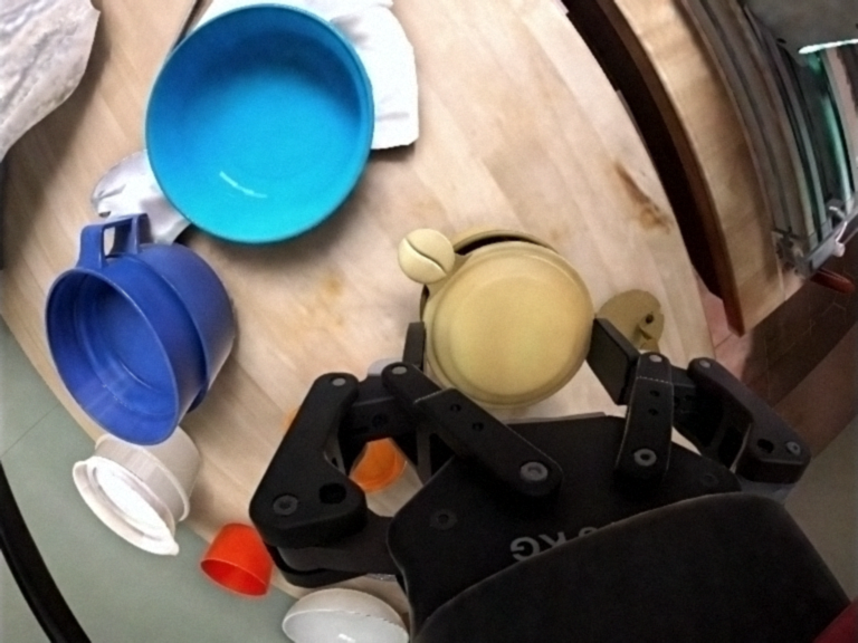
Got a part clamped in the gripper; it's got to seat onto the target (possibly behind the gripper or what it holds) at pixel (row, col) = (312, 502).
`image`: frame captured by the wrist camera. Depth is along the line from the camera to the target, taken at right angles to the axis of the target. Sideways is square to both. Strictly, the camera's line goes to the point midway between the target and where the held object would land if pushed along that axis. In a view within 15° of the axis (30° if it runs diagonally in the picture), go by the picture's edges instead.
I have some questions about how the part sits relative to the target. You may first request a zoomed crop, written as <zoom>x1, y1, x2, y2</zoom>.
<zoom>350, 170, 620, 440</zoom>
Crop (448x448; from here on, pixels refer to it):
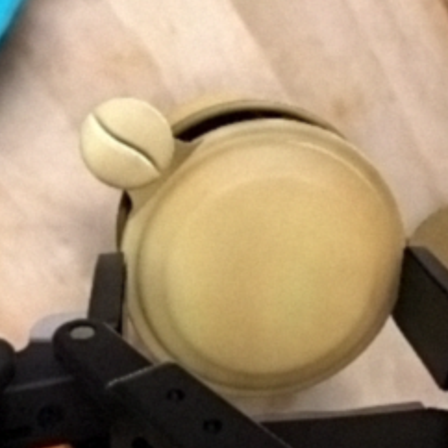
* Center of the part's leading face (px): [266, 266]
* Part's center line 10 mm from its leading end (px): [274, 280]
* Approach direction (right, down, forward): [-0.01, -0.39, 0.92]
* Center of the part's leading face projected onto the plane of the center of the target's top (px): [262, 257]
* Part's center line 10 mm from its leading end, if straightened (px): [274, 284]
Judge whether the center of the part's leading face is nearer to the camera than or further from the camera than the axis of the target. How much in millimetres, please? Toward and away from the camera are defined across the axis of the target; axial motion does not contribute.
7 mm further
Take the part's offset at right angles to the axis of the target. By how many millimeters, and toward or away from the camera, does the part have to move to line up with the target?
7 mm toward the camera.
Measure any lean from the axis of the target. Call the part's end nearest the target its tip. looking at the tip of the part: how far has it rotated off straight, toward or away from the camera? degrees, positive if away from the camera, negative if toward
+5°
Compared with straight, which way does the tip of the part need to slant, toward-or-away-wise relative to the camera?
Toward the camera
